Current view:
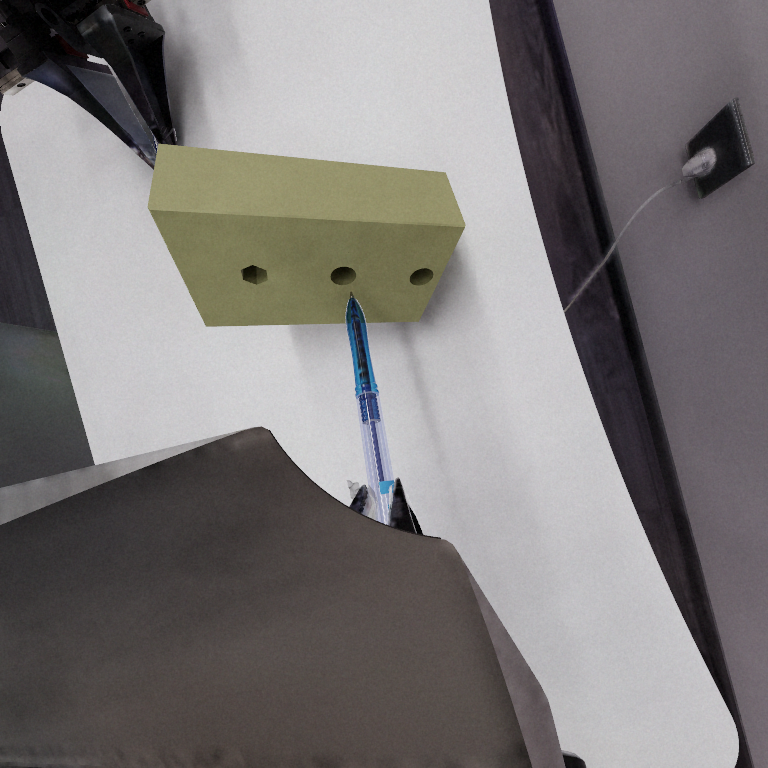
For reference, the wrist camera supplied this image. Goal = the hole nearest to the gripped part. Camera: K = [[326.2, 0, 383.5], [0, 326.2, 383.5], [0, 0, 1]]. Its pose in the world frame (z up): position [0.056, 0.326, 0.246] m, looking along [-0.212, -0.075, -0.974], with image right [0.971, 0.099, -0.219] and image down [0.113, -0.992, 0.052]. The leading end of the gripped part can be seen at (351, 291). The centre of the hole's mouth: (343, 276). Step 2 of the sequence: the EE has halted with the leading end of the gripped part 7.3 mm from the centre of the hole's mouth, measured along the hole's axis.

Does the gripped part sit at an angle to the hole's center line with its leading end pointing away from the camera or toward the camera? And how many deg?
Toward, 1.1 degrees
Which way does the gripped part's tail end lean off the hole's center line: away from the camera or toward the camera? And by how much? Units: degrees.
Away, 1.1 degrees
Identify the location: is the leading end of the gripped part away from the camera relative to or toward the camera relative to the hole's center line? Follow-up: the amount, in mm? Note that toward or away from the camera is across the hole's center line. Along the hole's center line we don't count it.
Away, 3.2 mm
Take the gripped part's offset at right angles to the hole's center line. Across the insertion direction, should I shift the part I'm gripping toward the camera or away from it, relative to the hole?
I should shift it toward the camera.
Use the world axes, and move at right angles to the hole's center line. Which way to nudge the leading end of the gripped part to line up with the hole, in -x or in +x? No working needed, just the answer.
-x
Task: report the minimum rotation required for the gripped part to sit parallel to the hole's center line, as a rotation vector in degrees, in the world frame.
[-1, 0, 1]
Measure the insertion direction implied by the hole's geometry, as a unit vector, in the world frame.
[-0.35, 0.85, -0.40]
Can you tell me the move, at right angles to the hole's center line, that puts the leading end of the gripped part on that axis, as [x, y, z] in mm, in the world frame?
[-1.9, 0.9, 3.5]
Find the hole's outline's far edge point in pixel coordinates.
(344, 285)
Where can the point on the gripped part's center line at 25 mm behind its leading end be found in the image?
(357, 334)
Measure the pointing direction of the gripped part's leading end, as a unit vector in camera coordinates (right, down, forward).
[-0.17, -0.91, 0.38]
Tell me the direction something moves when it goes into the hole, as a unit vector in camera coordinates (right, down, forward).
[-0.17, -0.90, 0.40]
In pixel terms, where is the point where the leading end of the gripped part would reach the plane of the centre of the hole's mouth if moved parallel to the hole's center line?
(349, 280)
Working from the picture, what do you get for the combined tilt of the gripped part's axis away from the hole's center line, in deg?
1.1 degrees
